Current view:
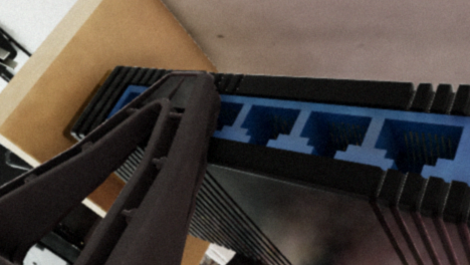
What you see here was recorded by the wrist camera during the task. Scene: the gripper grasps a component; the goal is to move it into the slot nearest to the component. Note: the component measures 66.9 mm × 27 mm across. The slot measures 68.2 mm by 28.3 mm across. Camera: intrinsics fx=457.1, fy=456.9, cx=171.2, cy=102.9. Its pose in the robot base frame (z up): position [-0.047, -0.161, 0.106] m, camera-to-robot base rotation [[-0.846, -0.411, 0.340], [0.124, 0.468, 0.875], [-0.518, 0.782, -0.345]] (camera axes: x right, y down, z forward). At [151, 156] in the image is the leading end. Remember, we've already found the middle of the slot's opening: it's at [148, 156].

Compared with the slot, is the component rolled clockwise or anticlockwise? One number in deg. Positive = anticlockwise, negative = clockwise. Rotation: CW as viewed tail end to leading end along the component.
0

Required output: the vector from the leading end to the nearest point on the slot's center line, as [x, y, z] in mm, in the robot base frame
[-3.2, 4.5, -1.9]

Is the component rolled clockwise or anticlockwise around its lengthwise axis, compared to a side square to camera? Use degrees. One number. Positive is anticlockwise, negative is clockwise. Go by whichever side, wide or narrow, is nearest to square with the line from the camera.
-23

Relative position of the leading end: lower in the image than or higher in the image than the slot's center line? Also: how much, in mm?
0 mm

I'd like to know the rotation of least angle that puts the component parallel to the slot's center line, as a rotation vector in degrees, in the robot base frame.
[-2, 2, 5]

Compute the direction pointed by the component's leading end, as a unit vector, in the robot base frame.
[0.87, 0.50, 0.05]

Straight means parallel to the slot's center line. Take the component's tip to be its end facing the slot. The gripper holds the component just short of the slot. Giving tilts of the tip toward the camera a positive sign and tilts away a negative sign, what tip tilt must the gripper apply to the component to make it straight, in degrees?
-6°

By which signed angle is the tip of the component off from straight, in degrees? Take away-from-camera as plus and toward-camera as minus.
-6°

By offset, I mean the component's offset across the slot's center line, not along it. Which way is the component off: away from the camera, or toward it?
toward

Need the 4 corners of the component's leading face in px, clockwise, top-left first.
[114, 63], [213, 173], [181, 233], [65, 131]

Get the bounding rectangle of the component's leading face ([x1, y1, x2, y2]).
[65, 63, 213, 233]

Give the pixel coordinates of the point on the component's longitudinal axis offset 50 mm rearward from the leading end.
[272, 186]

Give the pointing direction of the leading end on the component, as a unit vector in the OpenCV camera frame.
[-0.69, -0.08, 0.71]

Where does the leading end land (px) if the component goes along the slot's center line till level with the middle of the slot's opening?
[136, 152]

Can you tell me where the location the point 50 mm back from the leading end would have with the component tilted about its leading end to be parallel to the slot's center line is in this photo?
[261, 185]

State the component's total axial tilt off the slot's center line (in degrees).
6 deg
